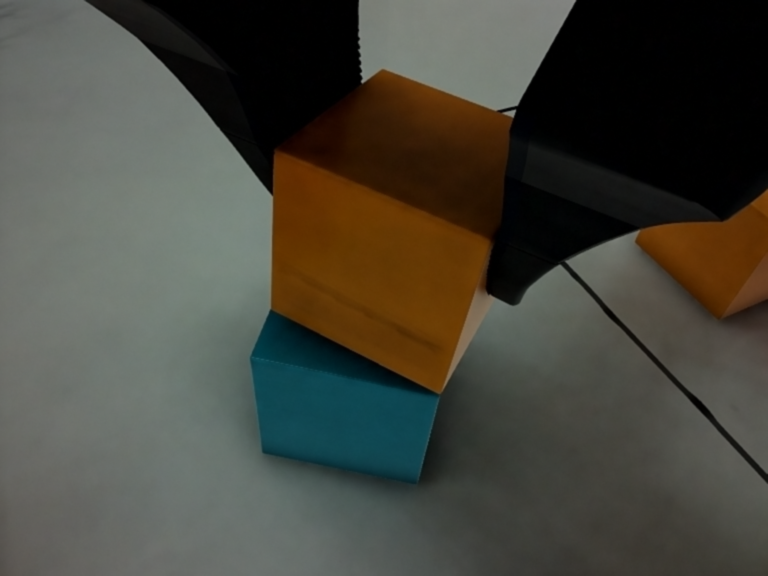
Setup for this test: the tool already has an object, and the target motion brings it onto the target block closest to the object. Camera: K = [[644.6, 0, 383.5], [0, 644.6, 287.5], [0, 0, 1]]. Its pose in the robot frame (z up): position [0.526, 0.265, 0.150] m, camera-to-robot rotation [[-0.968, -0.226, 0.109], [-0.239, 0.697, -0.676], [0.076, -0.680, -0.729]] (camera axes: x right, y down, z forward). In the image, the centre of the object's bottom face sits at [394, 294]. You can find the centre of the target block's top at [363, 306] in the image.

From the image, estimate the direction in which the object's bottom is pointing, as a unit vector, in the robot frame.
[0.05, 0.06, -1.00]
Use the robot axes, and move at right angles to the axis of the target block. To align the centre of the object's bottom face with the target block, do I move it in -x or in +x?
+x
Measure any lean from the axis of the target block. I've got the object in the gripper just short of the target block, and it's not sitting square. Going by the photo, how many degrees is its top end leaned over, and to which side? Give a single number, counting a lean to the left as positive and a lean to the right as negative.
-3.5°
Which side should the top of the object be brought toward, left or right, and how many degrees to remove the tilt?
Left, 3.5°
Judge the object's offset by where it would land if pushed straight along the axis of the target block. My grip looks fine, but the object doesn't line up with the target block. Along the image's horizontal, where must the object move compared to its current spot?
To the left of it.
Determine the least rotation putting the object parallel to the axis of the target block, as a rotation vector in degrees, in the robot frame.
[-3, 3, 0]
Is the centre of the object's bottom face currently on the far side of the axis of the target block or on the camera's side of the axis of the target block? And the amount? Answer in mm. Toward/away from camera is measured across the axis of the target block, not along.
2 mm to the far side
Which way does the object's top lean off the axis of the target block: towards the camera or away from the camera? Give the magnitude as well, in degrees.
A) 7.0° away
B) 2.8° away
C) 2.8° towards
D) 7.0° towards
B
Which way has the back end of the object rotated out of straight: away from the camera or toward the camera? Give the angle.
Away from the camera, 2.8°
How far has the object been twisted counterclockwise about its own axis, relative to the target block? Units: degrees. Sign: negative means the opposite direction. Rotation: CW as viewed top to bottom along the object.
-16.8
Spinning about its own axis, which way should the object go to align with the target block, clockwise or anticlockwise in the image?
It should go anticlockwise.
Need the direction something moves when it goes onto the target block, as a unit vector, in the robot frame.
[0.00, 0.00, -1.00]
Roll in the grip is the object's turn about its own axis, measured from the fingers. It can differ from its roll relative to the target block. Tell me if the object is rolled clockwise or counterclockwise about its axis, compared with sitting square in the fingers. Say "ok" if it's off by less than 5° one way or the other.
ok
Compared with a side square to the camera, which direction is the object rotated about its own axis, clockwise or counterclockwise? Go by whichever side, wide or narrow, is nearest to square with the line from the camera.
clockwise
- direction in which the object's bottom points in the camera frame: [-0.14, 0.71, 0.69]
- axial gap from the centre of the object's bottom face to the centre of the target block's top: 3 mm
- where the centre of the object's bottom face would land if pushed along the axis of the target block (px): [393, 303]
